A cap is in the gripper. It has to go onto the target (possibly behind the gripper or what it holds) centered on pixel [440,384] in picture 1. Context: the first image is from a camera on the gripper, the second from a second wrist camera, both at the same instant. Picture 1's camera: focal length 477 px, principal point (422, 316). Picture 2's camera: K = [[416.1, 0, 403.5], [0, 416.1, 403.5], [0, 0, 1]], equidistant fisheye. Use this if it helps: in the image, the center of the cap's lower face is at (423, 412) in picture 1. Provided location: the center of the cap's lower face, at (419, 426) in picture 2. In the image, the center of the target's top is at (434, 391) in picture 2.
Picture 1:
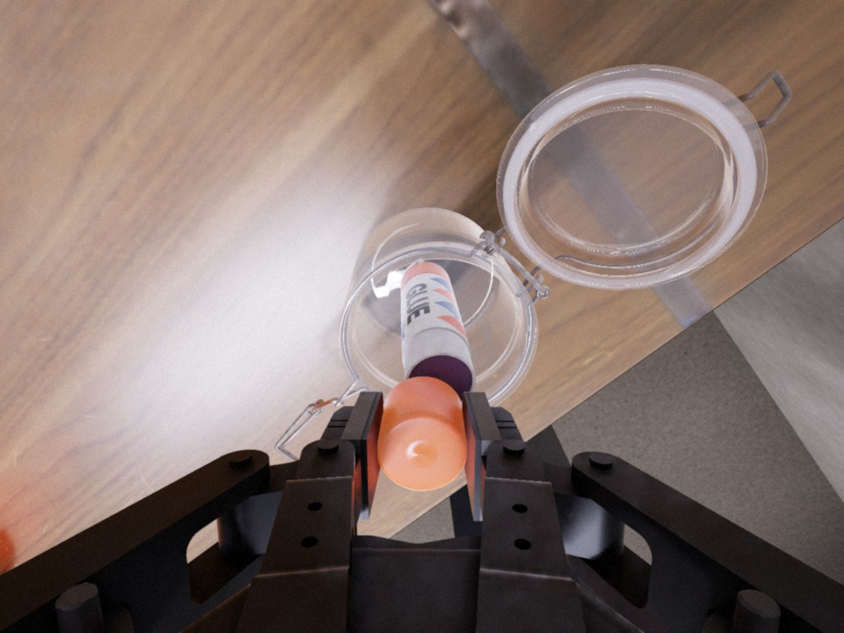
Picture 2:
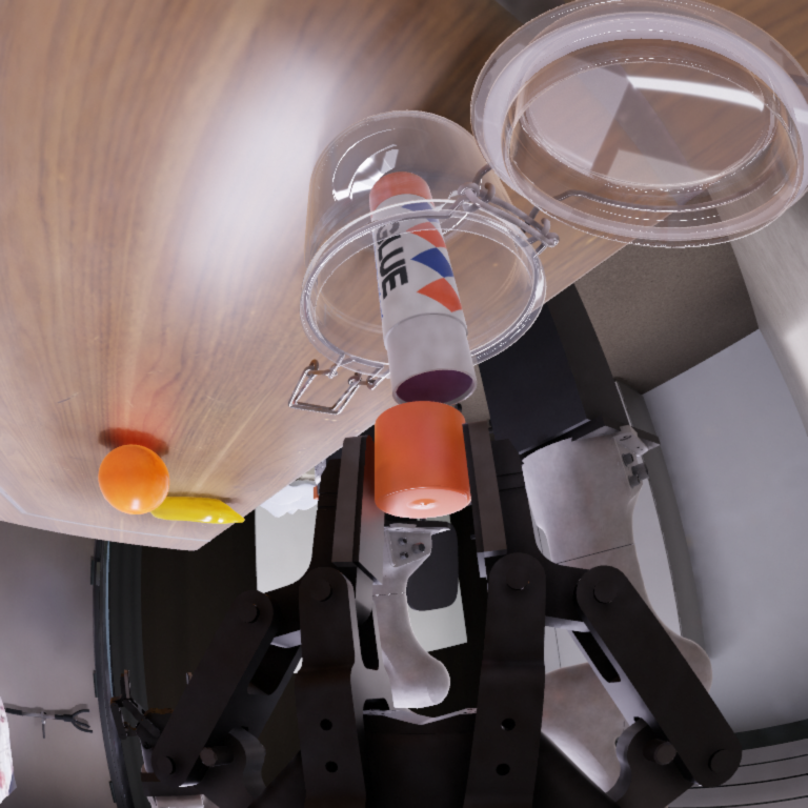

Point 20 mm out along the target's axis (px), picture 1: (445, 419)
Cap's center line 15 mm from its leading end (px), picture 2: (422, 471)
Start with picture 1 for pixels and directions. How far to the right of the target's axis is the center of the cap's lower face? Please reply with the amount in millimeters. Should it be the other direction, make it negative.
-7.1
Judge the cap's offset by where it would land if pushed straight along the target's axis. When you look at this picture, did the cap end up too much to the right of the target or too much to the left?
left
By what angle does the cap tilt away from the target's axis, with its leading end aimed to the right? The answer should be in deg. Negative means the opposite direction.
+3
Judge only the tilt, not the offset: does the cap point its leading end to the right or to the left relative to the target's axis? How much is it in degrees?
3° right
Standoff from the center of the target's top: 7.1 mm
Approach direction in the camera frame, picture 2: [-0.11, -0.89, 0.45]
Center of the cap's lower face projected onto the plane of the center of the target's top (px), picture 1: (422, 400)
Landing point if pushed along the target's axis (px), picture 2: (416, 405)
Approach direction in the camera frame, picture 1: [-0.05, -0.42, 0.91]
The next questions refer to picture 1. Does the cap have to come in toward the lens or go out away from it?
in
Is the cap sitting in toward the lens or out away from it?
out
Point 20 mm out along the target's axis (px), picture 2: (445, 455)
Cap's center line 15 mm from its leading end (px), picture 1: (422, 436)
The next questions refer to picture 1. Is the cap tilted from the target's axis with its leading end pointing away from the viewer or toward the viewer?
Away
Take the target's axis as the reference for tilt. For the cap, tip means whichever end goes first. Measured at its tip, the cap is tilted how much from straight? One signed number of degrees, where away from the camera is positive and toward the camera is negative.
+8°
